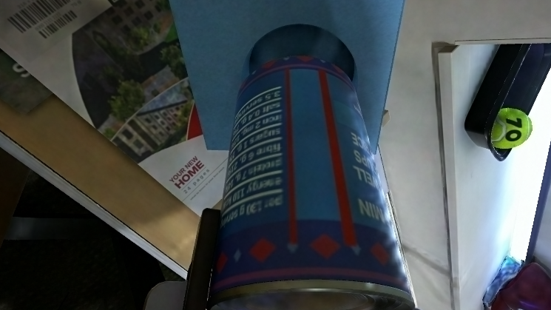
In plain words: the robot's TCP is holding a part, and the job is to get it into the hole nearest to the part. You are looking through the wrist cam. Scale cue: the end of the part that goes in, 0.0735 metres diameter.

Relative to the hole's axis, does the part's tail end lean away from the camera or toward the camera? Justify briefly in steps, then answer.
Leading end at (295,108)
50 mm back along its center line: (299,174)
If it were straight, that would be at (287,155)
The difference has a component of 19.0 px away from the camera
At about 1.58 px/mm, that's 19.0 / 1.58 = 12.0 mm
Its tail end leans asin(12.0 / 50) = 14° that way, so its leading end points toward the camera
Answer: Away
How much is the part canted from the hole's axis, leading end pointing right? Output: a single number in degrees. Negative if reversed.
-9
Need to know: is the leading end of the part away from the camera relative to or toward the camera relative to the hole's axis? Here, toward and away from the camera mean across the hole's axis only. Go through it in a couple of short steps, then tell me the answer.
Leading end at (295,108), hole at (297,86)
Gap along the axis ≈ 21.2 mm
Pushed straight in, it lands at (297,93)
Its miss has a component of 7.0 px away from the camera
Scale that way ≈ 1.39 px/mm
Offset = 7.0 / 1.39 = 5.0 mm
Answer: Away
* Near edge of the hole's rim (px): (308,24)
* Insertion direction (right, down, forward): [0.14, -0.59, 0.79]
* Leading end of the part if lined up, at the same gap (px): (295,100)
